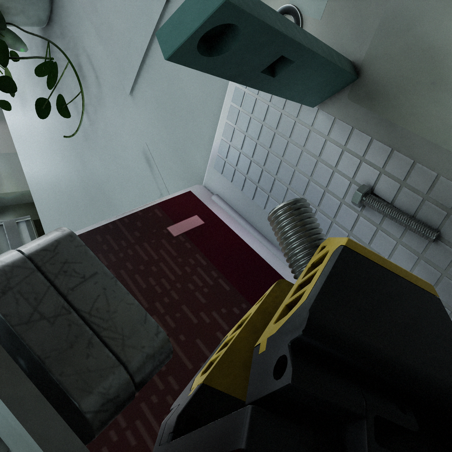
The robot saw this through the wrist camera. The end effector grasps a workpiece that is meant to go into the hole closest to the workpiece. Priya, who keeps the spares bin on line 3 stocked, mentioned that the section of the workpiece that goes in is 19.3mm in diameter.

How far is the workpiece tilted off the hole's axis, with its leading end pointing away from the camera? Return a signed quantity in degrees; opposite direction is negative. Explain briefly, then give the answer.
If it were straight, the workpiece would be seen about 82° from end-on
It's seen about 72° from end-on
Its tail end leans 82 - 72 = 10° towards the camera, so its leading end points away from the camera
Answer: 10
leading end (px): (286, 207)
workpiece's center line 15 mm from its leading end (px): (300, 238)
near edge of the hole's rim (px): (213, 27)
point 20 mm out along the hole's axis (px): (233, 78)
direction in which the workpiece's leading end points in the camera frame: [-0.35, -0.88, 0.32]
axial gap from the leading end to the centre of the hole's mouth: 85.4 mm
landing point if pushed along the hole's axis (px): (220, 40)
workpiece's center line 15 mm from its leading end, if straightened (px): (298, 239)
